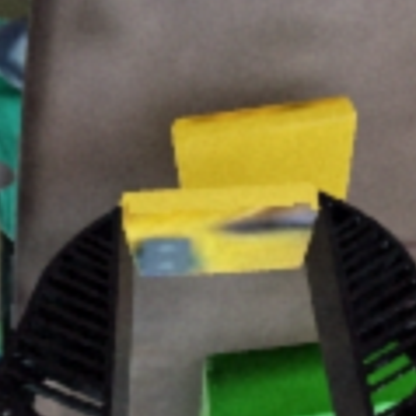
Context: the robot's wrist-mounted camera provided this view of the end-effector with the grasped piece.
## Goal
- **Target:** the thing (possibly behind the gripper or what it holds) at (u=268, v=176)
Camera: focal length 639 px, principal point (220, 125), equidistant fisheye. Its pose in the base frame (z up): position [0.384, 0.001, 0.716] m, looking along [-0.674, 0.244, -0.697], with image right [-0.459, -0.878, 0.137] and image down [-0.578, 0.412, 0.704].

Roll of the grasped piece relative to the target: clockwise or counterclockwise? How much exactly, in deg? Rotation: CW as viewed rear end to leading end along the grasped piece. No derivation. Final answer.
clockwise, 2°
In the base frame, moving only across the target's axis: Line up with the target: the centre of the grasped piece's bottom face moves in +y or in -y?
-y
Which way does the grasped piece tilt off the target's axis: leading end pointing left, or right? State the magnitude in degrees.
right, 6°
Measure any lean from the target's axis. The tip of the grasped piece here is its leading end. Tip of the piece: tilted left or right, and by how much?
Right by 6°
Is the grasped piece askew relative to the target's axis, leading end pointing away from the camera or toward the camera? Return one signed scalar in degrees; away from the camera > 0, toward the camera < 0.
-9
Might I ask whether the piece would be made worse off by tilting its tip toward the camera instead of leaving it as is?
Yes
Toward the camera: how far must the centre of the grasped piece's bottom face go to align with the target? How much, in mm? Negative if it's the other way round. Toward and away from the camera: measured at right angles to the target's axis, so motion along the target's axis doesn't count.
+2.6
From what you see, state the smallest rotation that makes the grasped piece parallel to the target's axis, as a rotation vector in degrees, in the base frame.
[8, 7, 0]
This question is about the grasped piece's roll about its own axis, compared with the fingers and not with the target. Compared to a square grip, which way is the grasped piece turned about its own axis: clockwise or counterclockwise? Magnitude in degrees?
0°
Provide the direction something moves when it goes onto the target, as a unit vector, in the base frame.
[0.00, 0.00, -1.00]
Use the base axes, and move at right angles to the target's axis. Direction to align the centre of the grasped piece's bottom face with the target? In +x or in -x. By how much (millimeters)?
-x, 1.7 mm
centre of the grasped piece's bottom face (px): (218, 219)
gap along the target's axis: 7.3 mm
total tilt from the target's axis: 11°
